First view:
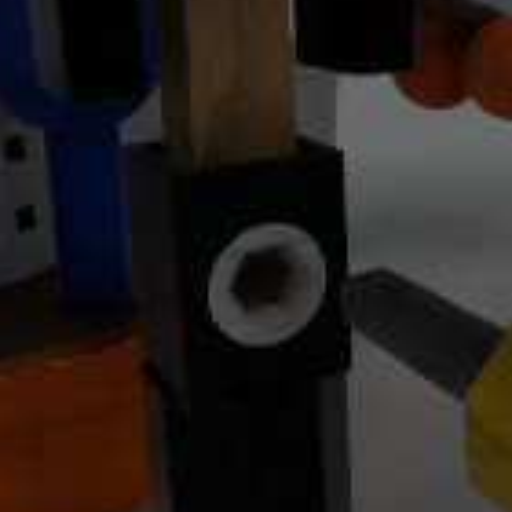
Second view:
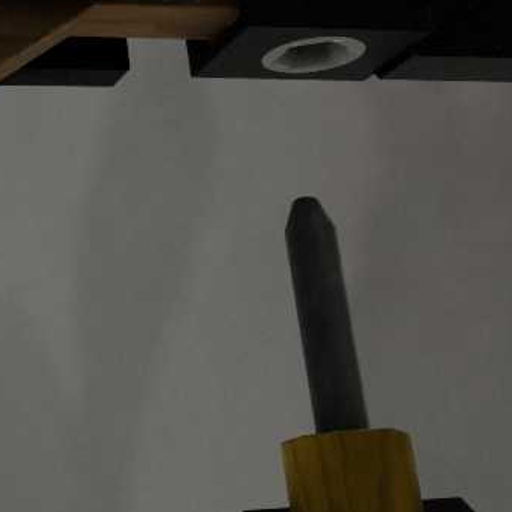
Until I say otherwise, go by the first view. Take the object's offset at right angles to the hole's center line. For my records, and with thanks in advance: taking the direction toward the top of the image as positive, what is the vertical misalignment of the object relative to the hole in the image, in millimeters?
+5.4 mm
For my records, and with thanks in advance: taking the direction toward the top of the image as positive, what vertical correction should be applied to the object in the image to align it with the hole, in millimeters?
-5.4 mm
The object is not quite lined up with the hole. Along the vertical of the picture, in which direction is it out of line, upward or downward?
Upward
